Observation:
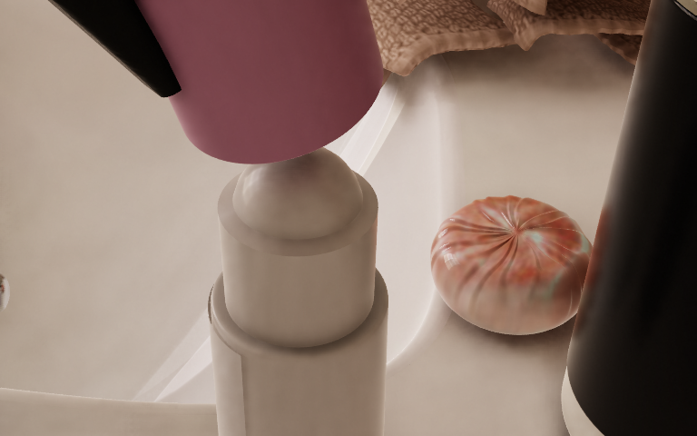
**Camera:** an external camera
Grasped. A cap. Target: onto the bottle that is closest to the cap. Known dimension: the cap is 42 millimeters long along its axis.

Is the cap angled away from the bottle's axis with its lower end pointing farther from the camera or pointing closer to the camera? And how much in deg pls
Farther, 8 degrees
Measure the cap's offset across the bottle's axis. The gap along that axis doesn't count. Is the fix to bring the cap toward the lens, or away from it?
Toward the lens, 2 mm.
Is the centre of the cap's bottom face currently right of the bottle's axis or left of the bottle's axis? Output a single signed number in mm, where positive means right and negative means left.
-3
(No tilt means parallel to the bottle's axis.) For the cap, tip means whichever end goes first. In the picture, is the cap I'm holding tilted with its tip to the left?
No
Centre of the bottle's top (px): (297, 154)
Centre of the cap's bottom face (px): (280, 89)
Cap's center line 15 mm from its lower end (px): (256, 20)
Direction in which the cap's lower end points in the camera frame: [0.22, 0.65, 0.72]
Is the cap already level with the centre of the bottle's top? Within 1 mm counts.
No
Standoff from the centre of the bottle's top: 12 mm
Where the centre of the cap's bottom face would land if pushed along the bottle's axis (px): (282, 148)
